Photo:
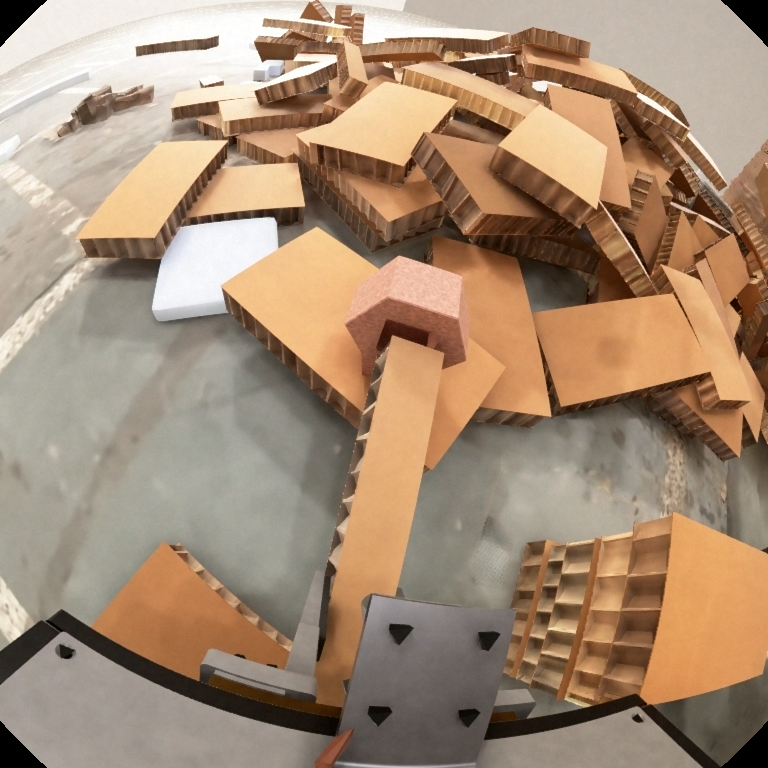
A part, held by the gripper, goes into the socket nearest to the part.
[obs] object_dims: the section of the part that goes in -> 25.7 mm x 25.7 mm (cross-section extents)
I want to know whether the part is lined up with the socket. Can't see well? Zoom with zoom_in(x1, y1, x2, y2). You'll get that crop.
zoom_in(350, 280, 610, 540)
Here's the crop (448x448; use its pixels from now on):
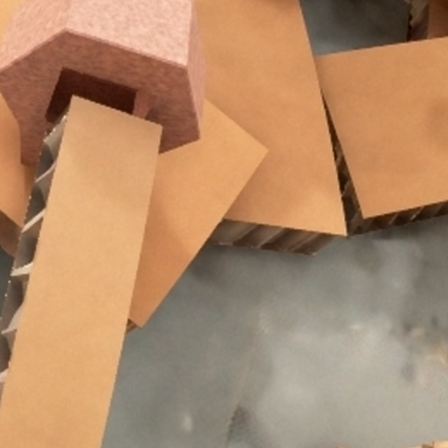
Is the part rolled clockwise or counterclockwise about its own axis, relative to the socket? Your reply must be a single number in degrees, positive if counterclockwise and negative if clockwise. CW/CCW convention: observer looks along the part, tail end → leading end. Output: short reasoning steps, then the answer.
Across its leading end, its midline runs from (58, 112) to (143, 141)
Matched to the socket, that would run from (57, 114) to (145, 139)
So it's rolled about 6° clockwise
Answer: -6
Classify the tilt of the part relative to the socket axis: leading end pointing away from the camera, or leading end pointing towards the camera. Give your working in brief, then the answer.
If it were straight, the part would be seen about 55° from end-on
It's seen about 65° from end-on
Its tail end leans 65 - 55 = 10° away from the camera, so its leading end points towards the camera
Answer: towards
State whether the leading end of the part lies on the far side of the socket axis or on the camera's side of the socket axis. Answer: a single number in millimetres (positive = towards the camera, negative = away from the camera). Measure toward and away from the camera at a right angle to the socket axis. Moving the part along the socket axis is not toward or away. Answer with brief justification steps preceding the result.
Leading end at (101, 127), socket at (97, 108)
Gap along the axis ≈ 4.1 mm
Pushed straight in, it lands at (104, 115)
Its miss has a component of 5.5 px away from the camera
Scale that way ≈ 2.09 px/mm
Offset = 5.5 / 2.09 = 2.6 mm
Answer: -2.6
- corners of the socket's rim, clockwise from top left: (62, 66), (158, 96), (127, 145), (43, 120)
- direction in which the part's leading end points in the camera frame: [0.21, -0.92, 0.32]
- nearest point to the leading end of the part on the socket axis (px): (95, 120)
